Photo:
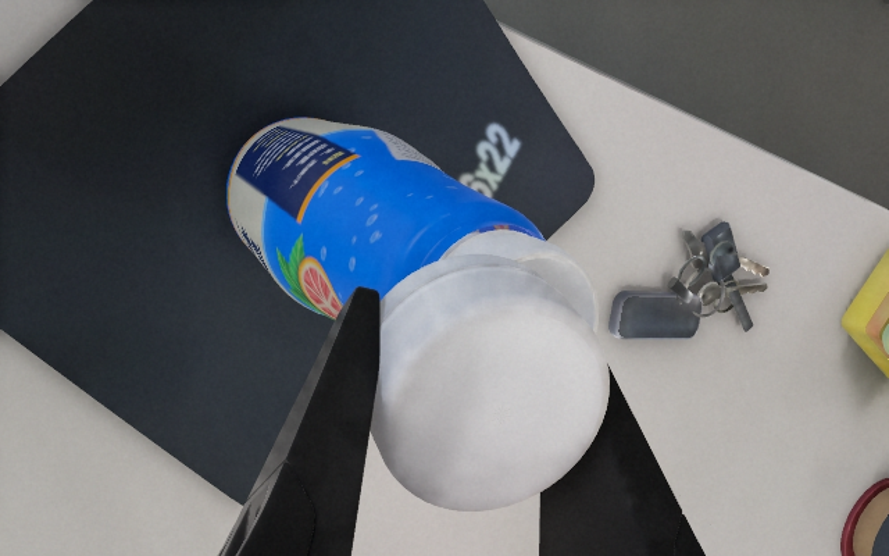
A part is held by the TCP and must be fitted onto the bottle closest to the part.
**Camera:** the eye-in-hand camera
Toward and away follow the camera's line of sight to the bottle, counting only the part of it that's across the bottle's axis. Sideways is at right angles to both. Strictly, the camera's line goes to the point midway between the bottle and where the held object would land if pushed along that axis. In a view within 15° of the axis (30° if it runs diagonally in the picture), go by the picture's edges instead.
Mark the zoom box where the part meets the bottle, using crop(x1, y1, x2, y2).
crop(230, 56, 730, 556)
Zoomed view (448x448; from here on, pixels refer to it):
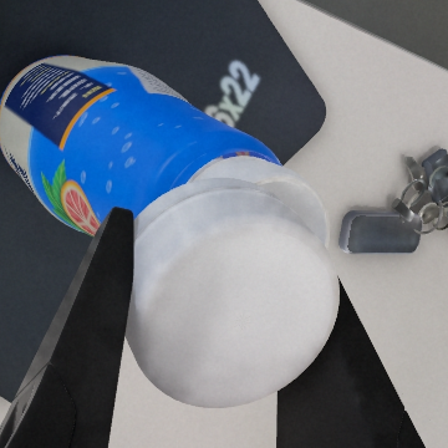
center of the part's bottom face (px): x=208, y=269
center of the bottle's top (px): x=271, y=243
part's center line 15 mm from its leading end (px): x=232, y=306
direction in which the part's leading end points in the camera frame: [-0.27, -0.36, 0.89]
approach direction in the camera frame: [-0.41, -0.24, 0.88]
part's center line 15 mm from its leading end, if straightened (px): x=244, y=296
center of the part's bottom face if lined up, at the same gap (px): x=287, y=253

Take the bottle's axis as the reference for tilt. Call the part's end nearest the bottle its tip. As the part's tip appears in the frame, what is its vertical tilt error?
Tip tilted up

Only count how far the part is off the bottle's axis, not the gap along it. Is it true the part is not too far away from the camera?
Yes

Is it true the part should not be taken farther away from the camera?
No

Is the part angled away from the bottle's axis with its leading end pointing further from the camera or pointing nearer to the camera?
further
